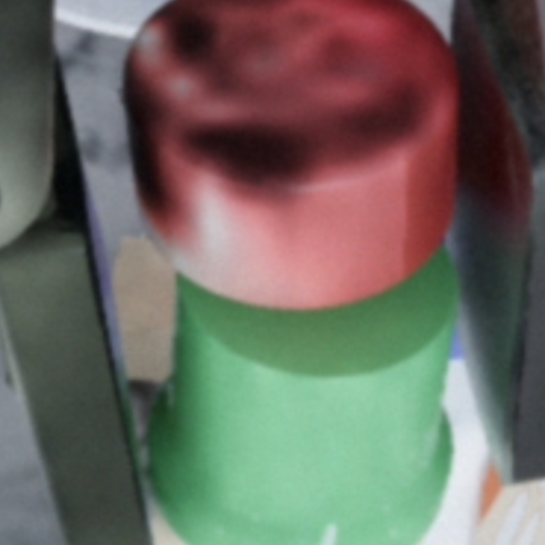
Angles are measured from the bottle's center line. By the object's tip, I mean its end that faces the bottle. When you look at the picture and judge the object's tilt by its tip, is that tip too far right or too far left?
The tip is too far right.
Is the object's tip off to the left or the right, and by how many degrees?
The right, 3.6°
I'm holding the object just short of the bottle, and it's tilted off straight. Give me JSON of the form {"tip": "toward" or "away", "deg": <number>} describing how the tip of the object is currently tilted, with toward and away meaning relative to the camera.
{"tip": "away", "deg": 2.6}
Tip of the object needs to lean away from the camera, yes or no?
No
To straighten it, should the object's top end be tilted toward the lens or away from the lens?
Away from the lens, 2.6 degrees.
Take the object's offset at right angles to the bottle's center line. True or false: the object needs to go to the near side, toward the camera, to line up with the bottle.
True
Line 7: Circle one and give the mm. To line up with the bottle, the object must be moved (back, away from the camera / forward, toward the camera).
Forward, toward the camera, 7.6 mm
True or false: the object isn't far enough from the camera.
False
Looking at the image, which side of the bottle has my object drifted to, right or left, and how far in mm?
Left, 2.2 mm
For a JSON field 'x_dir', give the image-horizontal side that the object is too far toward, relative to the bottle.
left
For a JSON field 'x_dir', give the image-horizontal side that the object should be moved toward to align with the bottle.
right
